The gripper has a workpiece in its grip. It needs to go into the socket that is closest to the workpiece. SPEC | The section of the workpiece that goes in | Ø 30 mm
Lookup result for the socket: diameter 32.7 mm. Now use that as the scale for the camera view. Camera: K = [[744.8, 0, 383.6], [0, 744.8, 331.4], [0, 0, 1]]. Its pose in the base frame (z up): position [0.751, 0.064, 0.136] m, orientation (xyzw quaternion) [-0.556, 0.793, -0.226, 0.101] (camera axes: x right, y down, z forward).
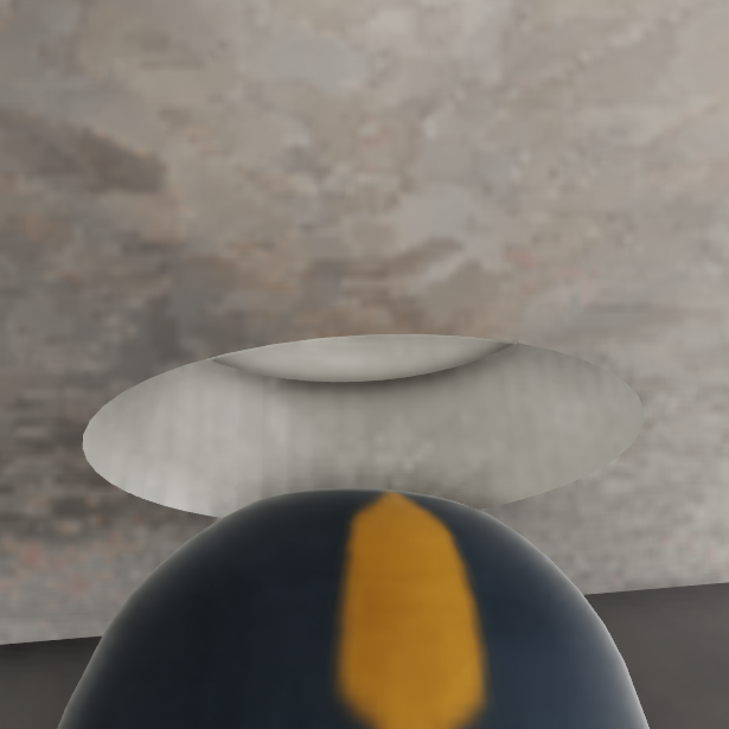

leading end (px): [373, 505]
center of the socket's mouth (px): [368, 458]
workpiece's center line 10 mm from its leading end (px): [362, 691]
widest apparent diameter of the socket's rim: 561 px
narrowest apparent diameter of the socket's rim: 187 px
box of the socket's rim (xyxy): [83, 334, 644, 524]
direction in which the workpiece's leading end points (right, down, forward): [0.05, -0.90, 0.43]
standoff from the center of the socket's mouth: 3 mm
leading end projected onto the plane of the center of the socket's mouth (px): [371, 458]
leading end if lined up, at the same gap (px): [370, 505]
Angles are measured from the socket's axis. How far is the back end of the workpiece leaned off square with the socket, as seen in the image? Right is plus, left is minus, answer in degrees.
-6°
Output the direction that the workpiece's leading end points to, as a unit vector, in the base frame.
[0.91, -0.41, 0.05]
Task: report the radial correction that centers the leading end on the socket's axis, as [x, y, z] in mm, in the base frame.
[0.1, 0.2, 0.0]
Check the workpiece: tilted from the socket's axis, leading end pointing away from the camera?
no
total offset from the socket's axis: 0 mm
